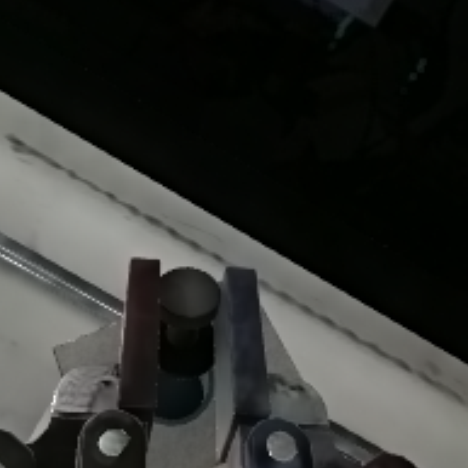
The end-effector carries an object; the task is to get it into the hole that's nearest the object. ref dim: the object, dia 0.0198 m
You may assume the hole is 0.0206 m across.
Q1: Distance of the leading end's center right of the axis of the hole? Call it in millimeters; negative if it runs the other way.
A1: 0.5
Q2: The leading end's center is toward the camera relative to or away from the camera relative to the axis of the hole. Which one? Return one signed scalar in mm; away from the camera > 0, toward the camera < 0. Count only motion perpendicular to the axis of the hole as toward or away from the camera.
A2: 3.3
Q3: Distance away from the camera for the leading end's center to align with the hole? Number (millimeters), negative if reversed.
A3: -3.3
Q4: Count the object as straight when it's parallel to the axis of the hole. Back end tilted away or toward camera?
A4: away
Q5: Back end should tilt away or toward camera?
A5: toward
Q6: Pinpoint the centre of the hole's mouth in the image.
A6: (172, 380)
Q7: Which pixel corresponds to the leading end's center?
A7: (180, 347)
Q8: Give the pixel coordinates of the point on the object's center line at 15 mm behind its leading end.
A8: (185, 309)
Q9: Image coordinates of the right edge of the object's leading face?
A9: (218, 354)
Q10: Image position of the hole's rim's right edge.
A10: (208, 388)
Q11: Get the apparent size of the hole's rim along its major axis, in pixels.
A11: 75
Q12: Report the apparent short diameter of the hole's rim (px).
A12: 73
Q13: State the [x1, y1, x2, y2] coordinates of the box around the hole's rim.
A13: [135, 344, 208, 419]
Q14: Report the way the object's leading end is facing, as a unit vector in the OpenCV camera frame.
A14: [-0.10, 0.79, 0.60]
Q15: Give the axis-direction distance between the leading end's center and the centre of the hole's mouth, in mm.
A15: 18.8
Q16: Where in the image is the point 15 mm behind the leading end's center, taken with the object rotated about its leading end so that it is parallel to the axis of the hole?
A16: (184, 326)
